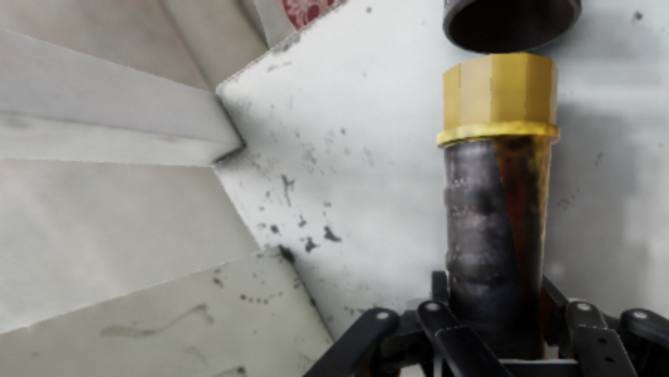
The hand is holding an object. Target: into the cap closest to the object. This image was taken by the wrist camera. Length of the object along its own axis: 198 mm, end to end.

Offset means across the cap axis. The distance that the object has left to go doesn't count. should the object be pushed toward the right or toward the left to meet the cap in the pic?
toward the right
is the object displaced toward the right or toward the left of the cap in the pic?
toward the left
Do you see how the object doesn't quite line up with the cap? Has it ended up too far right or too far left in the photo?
It's ended up too far left.
